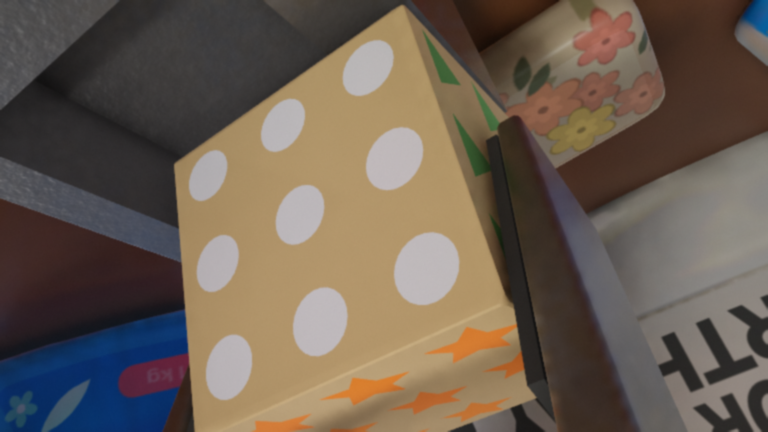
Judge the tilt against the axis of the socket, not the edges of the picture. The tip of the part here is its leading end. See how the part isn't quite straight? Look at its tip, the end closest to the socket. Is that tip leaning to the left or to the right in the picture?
Right
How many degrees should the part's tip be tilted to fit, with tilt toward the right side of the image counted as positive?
-2°
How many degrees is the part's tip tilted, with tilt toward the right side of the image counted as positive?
2°
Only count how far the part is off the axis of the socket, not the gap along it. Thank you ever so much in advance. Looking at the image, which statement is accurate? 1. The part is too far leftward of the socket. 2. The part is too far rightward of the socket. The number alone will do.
2
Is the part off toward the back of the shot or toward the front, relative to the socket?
Toward the back
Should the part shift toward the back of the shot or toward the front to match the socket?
Toward the front
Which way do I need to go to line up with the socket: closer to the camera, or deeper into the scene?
Closer to the camera.
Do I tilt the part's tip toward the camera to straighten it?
No.
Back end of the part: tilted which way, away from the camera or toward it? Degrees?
Away from the camera, 2°
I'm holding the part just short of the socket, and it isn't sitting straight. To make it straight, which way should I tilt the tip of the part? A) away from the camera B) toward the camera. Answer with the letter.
A
